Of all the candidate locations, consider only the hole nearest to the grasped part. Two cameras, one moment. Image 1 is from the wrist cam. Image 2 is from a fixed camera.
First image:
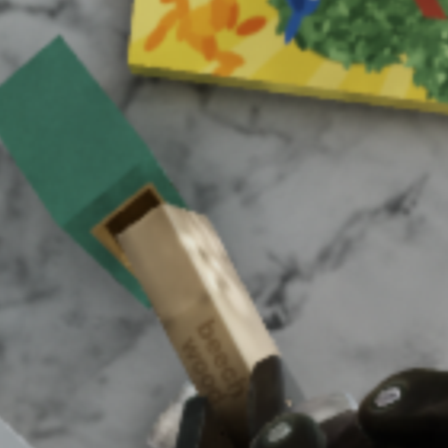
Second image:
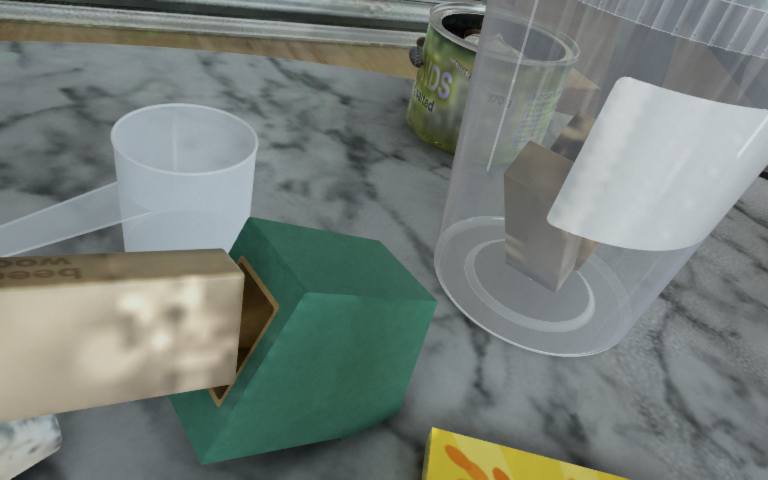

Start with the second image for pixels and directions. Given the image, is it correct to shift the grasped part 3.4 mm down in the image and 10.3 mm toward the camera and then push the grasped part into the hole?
Not yet. That move goes the wrong way. Swing the grasped part's rear end 7.0° up in the image and 18.6° toward the camera, pivoting on its leading end. Roll it 15.6° clockwise, as seen from its rear end. Shift the grasped part 3.4 mm down in the image and 10.3 mm away from the camera. Then guide it straight in.

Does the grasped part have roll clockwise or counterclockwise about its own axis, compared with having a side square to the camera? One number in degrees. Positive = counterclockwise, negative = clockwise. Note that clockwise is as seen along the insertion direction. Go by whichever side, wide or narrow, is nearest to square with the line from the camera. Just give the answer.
-28.0

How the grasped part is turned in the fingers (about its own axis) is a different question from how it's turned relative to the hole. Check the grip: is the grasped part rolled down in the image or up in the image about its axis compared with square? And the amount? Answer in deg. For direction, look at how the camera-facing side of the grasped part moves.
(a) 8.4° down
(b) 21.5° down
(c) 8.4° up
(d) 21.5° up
c
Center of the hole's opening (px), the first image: (145, 236)
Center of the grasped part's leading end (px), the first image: (163, 225)
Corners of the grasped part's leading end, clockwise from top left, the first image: (114, 236), (162, 200), (207, 215), (163, 245)
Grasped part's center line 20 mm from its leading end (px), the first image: (201, 297)
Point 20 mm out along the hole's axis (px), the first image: (184, 290)
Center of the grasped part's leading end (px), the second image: (230, 314)
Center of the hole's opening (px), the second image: (230, 330)
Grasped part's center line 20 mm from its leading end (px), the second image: (126, 325)
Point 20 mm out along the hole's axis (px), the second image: (147, 330)
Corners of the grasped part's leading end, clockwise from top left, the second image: (224, 246), (246, 273), (236, 385), (216, 350)
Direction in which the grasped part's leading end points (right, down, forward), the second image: [0.85, -0.03, 0.53]
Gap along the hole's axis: 7.7 mm
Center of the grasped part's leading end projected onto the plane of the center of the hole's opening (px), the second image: (259, 315)
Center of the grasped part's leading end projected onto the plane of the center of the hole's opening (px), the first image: (147, 204)
